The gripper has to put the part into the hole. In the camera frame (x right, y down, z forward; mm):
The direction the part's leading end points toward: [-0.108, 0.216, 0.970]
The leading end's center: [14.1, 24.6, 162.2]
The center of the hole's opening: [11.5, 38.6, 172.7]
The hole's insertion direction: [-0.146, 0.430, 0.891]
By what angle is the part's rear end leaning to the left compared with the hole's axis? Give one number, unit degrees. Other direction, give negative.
2
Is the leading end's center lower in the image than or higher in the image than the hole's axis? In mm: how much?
Higher, 8 mm
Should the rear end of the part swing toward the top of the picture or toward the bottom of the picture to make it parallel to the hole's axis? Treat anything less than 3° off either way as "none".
Up
